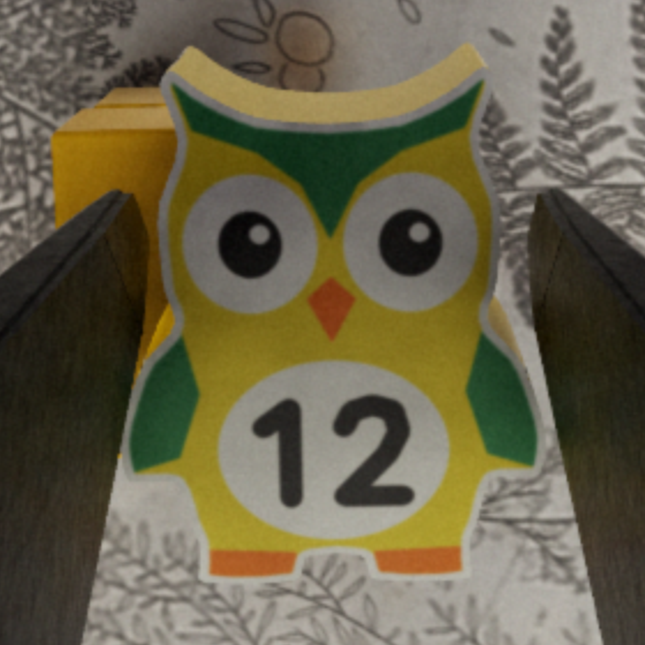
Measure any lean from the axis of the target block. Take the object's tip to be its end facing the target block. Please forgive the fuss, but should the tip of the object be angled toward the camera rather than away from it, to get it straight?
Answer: No
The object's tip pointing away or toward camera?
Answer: toward
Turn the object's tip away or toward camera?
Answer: away
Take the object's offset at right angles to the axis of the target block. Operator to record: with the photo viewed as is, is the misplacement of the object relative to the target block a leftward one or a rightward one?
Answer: Rightward
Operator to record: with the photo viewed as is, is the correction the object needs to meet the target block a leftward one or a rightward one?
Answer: Leftward
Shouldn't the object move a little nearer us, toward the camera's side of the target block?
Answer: No
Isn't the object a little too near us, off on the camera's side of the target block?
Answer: Yes
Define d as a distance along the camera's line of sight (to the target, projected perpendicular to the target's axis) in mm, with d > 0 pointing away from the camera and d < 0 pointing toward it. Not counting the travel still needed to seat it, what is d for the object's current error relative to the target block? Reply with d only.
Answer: -6.3
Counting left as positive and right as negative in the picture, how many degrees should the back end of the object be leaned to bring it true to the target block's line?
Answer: -3°
